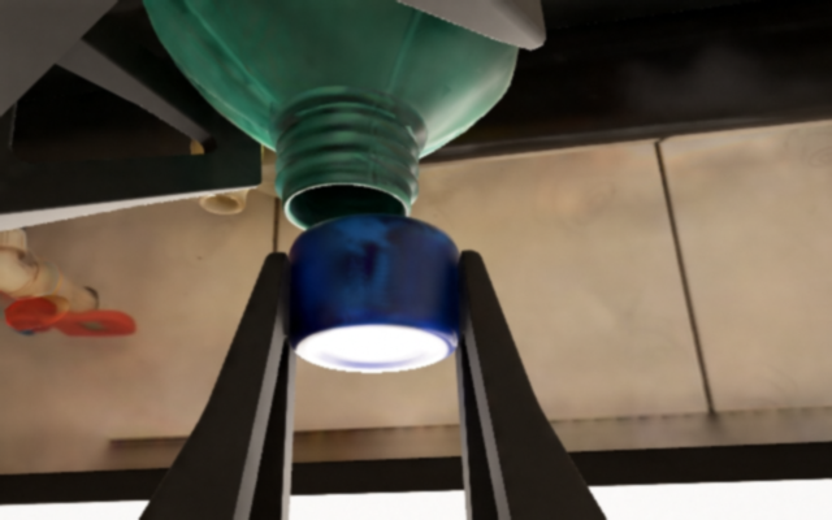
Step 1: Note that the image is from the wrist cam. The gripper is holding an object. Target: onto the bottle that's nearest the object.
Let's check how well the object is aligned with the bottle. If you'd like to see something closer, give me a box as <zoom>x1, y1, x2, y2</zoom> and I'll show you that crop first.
<zoom>210, 110, 530, 430</zoom>
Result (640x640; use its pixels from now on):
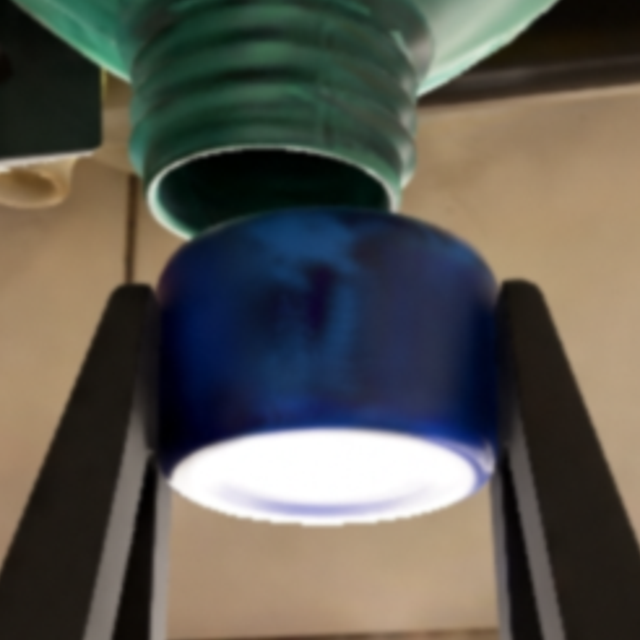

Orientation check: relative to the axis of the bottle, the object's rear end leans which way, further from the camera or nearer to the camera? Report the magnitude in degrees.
4.8° nearer

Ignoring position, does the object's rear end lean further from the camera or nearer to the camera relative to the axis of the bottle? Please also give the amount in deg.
4.8° nearer

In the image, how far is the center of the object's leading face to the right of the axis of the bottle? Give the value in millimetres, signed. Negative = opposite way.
5.9

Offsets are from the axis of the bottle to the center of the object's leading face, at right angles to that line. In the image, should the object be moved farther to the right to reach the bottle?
No

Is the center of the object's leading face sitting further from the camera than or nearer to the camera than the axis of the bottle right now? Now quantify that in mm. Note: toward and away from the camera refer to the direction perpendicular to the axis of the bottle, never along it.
0.6 mm nearer

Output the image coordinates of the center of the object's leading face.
(329, 291)

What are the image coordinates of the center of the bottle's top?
(273, 205)

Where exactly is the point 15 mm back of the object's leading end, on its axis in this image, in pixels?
(328, 429)

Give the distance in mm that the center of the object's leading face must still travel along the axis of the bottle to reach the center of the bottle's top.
9.9 mm

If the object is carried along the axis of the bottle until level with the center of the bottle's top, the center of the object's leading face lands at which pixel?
(329, 204)
